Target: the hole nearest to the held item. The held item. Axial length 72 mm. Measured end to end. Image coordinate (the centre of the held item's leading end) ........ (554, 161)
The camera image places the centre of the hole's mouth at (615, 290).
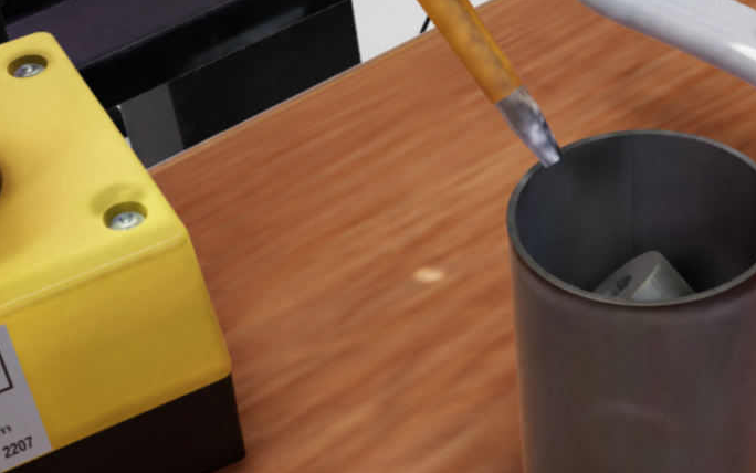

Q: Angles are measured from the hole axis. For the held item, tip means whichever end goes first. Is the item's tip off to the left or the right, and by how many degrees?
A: The left, 7°

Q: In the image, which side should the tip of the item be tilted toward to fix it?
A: Right
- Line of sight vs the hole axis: 75 deg
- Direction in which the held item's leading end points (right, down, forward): [0.57, 0.80, 0.21]
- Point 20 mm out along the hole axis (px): (533, 197)
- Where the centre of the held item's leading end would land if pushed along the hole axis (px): (645, 264)
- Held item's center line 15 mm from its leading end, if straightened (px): (491, 88)
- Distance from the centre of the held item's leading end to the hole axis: 6.4 mm
